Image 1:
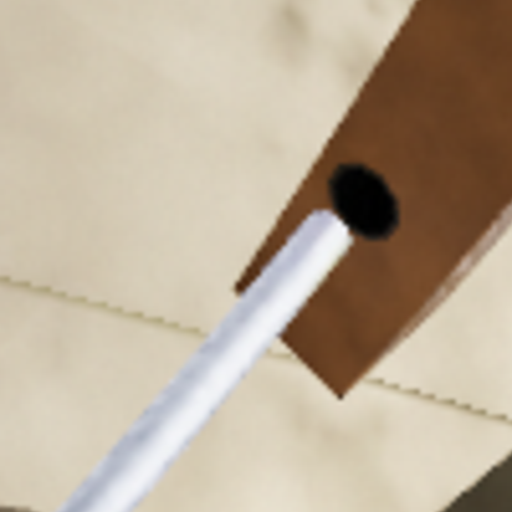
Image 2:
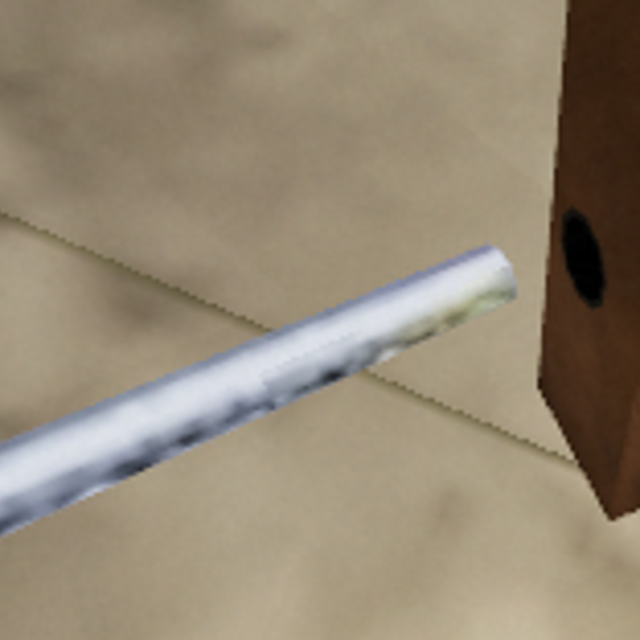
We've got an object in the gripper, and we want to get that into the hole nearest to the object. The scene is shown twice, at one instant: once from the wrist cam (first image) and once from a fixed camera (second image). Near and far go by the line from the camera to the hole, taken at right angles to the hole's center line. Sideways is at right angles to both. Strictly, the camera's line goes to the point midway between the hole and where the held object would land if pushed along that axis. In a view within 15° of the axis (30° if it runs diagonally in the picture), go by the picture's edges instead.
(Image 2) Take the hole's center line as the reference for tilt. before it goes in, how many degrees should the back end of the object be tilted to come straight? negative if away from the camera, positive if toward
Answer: -3°
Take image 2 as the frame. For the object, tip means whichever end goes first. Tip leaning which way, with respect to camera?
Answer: Away from the camera.
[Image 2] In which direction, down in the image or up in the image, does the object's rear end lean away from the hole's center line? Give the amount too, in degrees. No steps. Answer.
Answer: Down, 10°
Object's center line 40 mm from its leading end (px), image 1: (140, 459)
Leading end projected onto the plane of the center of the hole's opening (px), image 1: (370, 197)
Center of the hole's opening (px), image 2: (582, 259)
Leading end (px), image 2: (503, 271)
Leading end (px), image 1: (330, 229)
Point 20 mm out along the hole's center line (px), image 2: (384, 308)
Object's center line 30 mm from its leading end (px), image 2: (158, 421)
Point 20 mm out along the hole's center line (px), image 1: (268, 278)
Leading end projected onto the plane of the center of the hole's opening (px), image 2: (585, 251)
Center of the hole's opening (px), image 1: (363, 202)
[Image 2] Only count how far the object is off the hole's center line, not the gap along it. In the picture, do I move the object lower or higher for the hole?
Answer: Move it lower in the picture.
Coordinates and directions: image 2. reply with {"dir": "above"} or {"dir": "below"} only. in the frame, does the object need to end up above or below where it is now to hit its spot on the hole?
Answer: {"dir": "below"}
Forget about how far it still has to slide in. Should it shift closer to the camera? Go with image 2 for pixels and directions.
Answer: No
